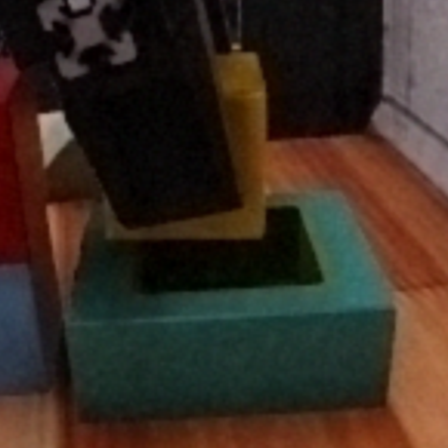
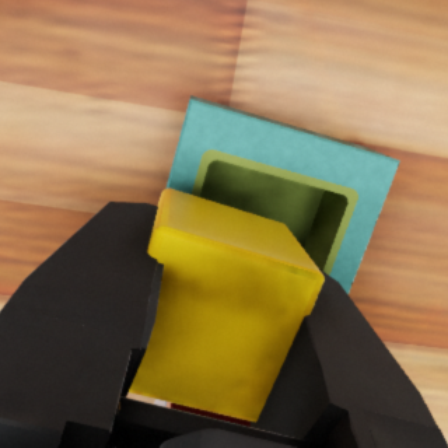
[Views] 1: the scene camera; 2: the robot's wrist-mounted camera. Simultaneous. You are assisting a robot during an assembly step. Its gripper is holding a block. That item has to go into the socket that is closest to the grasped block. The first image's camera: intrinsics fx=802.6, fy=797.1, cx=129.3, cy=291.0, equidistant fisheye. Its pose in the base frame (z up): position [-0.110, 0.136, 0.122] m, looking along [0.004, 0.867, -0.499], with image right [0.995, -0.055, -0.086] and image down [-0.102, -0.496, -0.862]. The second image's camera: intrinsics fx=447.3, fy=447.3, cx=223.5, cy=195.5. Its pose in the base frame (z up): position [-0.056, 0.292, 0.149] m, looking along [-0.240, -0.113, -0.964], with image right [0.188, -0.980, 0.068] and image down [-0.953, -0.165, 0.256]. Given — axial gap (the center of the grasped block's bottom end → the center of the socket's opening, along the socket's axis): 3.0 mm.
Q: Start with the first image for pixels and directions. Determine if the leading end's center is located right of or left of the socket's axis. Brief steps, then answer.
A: Leading end at (186,209), socket at (222,245)
Gap along the axis ≈ 3.0 mm
Pushed straight in, it lands at (187,222)
Its miss has a component of 34.1 px left
Scale that way ≈ 5.09 px/mm
Offset = 34.1 / 5.09 = 6.7 mm
=> Left
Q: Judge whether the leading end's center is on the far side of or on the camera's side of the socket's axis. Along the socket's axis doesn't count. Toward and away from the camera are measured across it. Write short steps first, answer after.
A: The first image: leading end at (186,209), socket at (222,245)
The second image: leading end at (206,265), socket at (259,246)
Let g be the gap along the axis, d the offset away from the first image's camera, and s the offset to the right in the first image
s ≈ -6.7 mm
In the first image it looks 7.6 mm out along the axis: 0.89 g + 0.46 d + 0.01 s = 7.6
In the second image it looks -12.7 mm across the axis (right is positive): -0.78 d + 0.63 s = -12.7
Solving: g = 3.0 mm, d = 10.9 mm
=> Far side
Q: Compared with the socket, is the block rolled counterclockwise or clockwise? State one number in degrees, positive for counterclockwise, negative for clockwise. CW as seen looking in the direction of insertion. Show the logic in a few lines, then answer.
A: Across its leading end, its midline runs from (113,210) to (260,209)
Matched to the socket, that would run from (113,212) to (260,207)
So it's rolled about 3° clockwise
=> -3
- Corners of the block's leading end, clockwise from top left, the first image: (120,182), (256,181), (264,242), (105,243)
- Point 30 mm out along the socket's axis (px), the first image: (216,94)
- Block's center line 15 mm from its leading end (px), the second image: (210,295)
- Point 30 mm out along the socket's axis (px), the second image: (285,311)
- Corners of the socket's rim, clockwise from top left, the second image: (210,157), (350,196), (303,325), (171,294)
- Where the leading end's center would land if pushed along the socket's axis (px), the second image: (206,260)
